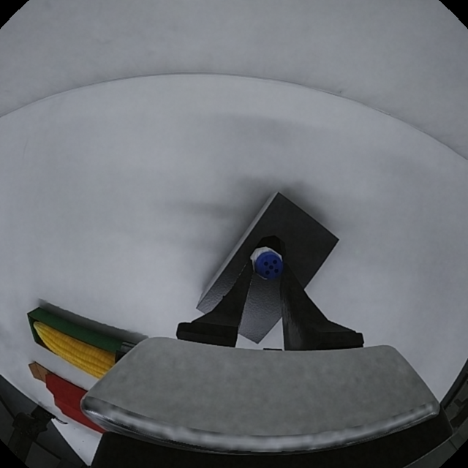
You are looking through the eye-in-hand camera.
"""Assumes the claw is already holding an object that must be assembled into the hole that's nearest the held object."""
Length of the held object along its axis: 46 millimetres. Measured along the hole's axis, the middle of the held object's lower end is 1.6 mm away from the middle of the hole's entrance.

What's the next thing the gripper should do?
Tilt the object's tail end 7° toward the bottom of the picture, pivoting on its leading end. Move the object 7.3 mm to the right and 7.3 mm toward the top of the picture. Then guide it straight in.
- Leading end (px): [262, 259]
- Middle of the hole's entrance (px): [270, 251]
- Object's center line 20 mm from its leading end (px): [266, 262]
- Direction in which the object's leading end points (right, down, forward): [0.01, 0.00, 1.00]
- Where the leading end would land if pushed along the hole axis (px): [262, 259]
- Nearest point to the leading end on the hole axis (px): [271, 251]
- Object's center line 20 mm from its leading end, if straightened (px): [265, 265]
